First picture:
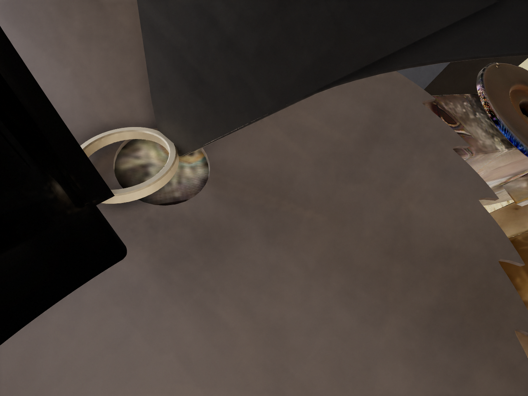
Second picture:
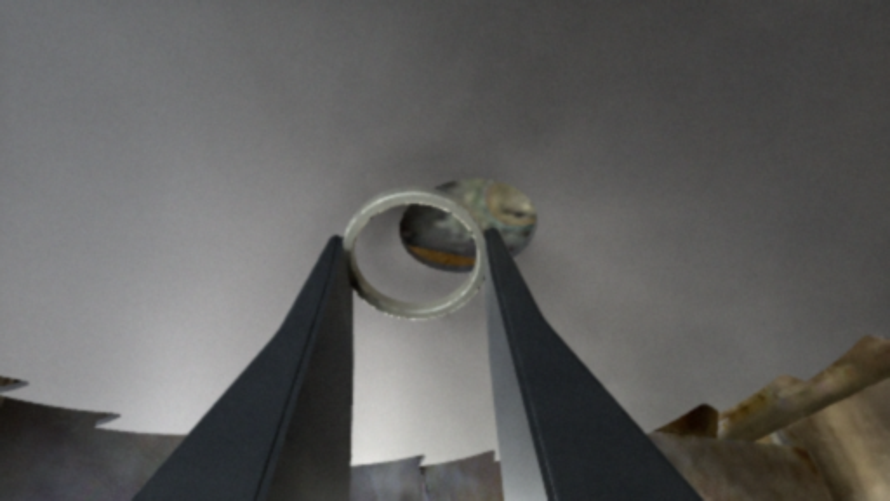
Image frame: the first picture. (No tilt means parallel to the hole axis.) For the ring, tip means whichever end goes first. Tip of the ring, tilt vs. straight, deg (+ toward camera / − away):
17°
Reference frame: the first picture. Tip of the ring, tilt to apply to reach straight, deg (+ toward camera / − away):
-17°
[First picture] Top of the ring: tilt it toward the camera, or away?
Toward
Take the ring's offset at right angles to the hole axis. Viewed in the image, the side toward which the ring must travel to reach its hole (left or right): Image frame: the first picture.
Right
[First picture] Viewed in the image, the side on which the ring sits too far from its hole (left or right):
Left
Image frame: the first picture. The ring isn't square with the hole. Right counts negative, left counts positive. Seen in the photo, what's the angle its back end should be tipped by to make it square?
-11°
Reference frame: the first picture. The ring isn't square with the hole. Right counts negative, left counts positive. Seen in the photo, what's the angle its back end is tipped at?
11°
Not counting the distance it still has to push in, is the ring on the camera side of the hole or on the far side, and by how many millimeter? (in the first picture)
On the camera side, 4.4 mm.
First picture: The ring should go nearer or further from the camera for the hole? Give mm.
Further, 4.4 mm.
